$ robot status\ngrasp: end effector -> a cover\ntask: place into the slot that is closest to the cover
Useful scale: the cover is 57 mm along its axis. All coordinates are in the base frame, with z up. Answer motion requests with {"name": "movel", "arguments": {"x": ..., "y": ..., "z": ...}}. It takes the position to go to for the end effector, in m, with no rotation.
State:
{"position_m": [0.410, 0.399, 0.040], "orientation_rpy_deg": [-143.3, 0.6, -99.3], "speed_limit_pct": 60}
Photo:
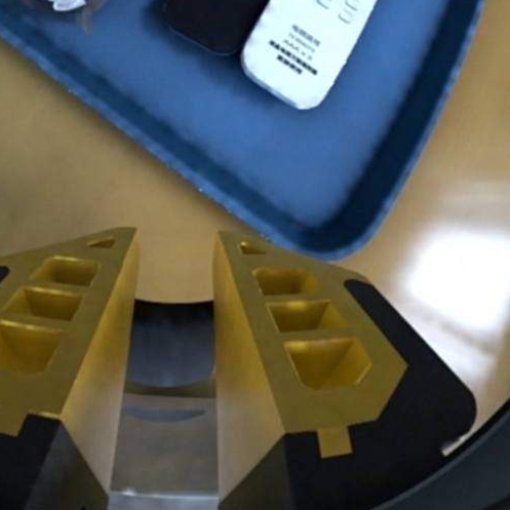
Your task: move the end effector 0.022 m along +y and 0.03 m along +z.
{"name": "movel", "arguments": {"x": 0.410, "y": 0.421, "z": 0.070}}
